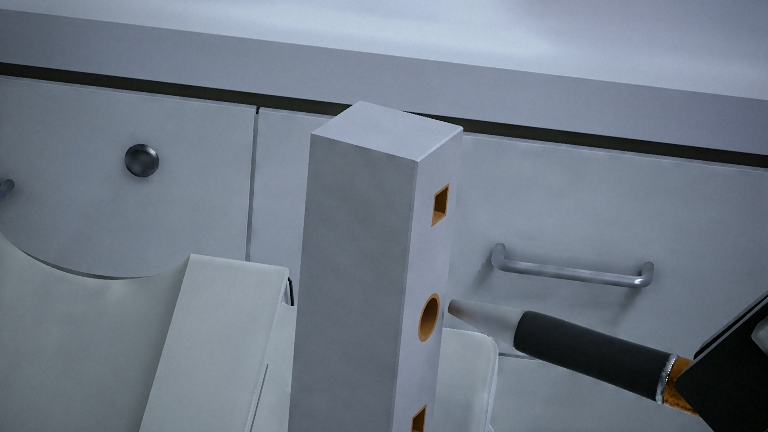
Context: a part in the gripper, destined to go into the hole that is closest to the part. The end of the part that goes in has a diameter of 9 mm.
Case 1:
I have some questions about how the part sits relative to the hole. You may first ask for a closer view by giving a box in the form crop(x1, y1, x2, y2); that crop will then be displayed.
crop(390, 210, 590, 410)
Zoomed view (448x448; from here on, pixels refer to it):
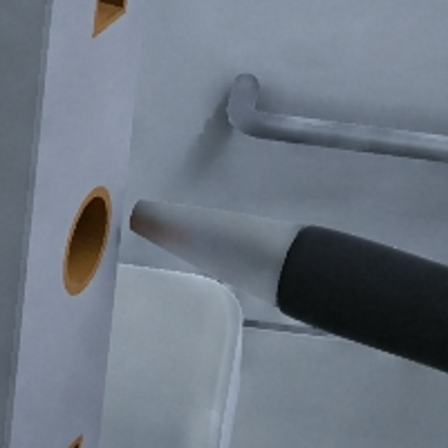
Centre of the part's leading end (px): (135, 214)
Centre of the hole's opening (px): (87, 240)
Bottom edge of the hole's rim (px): (74, 285)
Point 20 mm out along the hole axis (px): (262, 290)
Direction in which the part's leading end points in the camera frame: [-0.90, -0.30, 0.31]
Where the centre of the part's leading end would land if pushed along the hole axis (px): (123, 211)
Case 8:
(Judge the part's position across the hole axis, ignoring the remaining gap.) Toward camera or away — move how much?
8.4 mm toward the camera.
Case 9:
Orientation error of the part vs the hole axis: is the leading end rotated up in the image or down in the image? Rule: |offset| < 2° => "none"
Up
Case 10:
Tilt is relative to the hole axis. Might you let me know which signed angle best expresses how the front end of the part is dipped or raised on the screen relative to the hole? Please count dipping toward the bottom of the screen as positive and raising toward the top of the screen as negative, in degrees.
-2.7°
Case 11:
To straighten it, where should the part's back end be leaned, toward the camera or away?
It should be leaned toward the camera.
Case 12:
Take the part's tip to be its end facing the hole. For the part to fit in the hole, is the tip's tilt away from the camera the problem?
No
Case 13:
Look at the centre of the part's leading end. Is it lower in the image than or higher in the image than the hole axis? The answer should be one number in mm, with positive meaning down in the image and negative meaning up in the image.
-4.0
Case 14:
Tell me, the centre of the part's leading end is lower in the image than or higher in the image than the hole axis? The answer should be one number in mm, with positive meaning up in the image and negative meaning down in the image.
4.0
